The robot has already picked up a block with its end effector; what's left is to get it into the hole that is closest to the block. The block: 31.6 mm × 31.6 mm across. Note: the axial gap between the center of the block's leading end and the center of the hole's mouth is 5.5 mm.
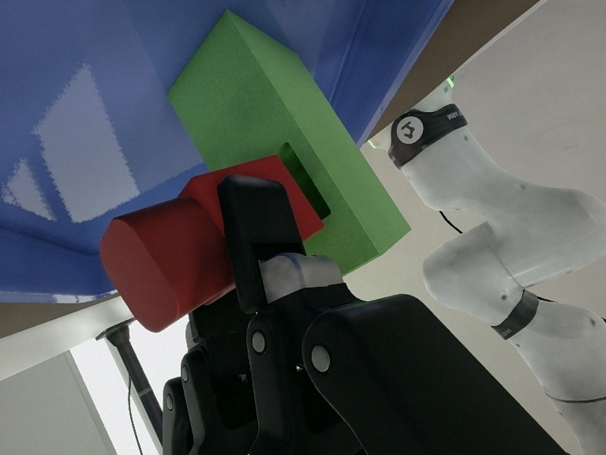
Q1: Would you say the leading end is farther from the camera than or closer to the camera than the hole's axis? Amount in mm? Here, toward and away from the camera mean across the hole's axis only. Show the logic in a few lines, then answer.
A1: Leading end at (275,210), hole at (279,199)
Gap along the axis ≈ 5.5 mm
Pushed straight in, it lands at (283,209)
Its miss has a component of 2.1 px closer to the camera
Scale that way ≈ 2.09 px/mm
Offset = 2.1 / 2.09 = 1.0 mm
So: 1.0 mm closer
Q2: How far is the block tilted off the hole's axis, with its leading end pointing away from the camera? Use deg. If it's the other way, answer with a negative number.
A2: -8
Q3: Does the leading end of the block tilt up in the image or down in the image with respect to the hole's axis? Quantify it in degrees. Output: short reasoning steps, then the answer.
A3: Leading end at (275,210)
50 mm back along its center line: (160,267)
If it were straight, that would be at (165,232)
The difference has a component of 34.9 px down in the image
At about 3.85 px/mm, that's 34.9 / 3.85 = 9.1 mm
Its back end leans asin(9.1 / 50) = 10° that way, so its leading end points up in the image
So: 10 degrees up
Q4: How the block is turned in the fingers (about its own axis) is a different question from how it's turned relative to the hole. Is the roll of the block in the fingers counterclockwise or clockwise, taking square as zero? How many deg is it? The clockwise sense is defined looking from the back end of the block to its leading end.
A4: 1 degree clockwise
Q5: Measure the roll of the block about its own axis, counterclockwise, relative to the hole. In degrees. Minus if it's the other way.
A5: -1
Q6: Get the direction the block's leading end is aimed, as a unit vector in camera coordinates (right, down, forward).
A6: [0.55, -0.34, 0.76]
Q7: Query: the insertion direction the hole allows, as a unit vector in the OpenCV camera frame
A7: [0.48, -0.15, 0.86]
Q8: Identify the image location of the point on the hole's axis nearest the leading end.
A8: (272,201)
